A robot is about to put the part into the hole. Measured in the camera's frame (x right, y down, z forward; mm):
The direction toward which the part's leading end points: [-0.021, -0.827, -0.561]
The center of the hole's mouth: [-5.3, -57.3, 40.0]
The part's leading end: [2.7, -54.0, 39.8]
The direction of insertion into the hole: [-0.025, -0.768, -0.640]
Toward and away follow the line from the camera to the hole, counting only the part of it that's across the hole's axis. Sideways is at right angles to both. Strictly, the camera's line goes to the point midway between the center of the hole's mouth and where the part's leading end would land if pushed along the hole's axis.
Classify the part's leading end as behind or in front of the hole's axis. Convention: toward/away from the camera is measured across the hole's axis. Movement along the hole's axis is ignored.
in front
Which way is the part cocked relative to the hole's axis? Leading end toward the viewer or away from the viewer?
away
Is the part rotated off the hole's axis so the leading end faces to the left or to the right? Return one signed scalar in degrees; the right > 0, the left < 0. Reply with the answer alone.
0
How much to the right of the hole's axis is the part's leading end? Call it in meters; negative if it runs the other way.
0.0079
